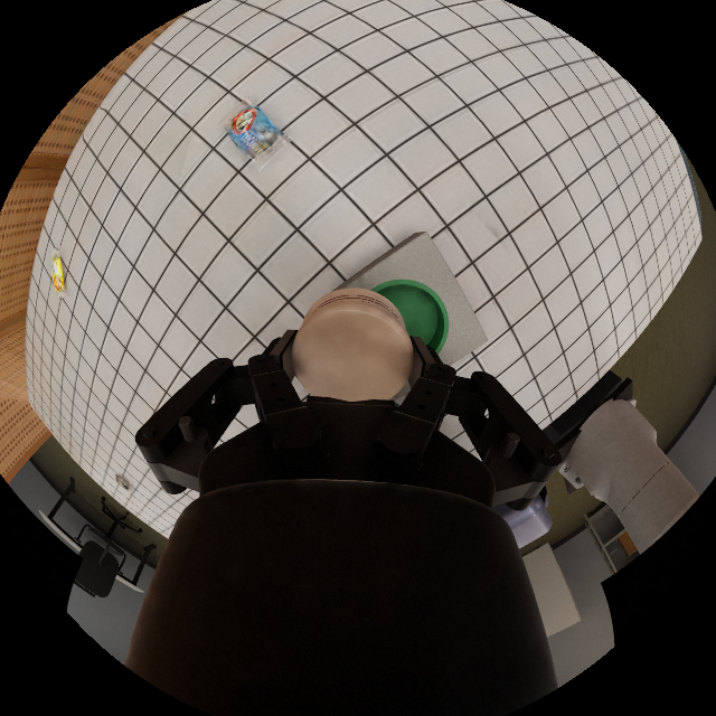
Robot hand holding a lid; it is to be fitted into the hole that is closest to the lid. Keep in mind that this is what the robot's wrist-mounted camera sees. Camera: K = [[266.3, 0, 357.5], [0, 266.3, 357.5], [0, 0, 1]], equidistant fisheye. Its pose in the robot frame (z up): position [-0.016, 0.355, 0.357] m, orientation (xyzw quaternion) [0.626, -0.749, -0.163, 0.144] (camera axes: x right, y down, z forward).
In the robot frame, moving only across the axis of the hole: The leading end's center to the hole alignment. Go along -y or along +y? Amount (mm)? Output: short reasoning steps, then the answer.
Move right ≈ 32.4 mm, along [0.09, -1.00, 0.00]
Move farther from the camera ≈ 13.4 mm, along [-1.00, -0.09, 0.00]
y: 32.4 × -1.0 + 13.4 × -0.09 = -33.6 mm
=> -y, 33.6 mm
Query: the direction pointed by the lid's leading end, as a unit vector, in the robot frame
[0.10, -0.04, -0.99]
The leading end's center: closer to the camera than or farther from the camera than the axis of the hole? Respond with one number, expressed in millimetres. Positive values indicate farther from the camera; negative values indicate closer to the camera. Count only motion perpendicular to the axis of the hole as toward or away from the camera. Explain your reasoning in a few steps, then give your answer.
Leading end at (353, 338), hole at (401, 329)
Gap along the axis ≈ 30.2 mm
Pushed straight in, it lands at (353, 323)
Its miss has a component of 17.5 px closer to the camera
Scale that way ≈ 1.31 px/mm
Offset = 17.5 / 1.31 = 13.4 mm
=> -13.4
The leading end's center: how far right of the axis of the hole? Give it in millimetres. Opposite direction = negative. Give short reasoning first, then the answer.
Leading end at (353, 338), hole at (401, 329)
Gap along the axis ≈ 30.2 mm
Pushed straight in, it lands at (353, 323)
Its miss has a component of 44.8 px left
Scale that way ≈ 1.38 px/mm
Offset = 44.8 / 1.38 = 32.5 mm
=> -32.5
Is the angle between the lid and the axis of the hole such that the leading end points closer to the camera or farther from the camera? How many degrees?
closer, 6°
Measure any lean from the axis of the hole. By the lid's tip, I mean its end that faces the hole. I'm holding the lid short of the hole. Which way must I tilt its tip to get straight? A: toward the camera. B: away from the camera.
B
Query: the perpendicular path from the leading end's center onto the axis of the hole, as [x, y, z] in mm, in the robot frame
[-10.5, -33.5, 0.0]
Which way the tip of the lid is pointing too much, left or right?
It points too much to the right.
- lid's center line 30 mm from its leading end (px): (352, 364)
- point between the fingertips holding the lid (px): (353, 348)
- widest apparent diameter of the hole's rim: 89 px
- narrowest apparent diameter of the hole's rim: 84 px
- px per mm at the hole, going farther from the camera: 1.3
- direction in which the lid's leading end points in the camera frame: [0.01, -0.52, 0.85]
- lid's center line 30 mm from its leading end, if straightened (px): (353, 359)
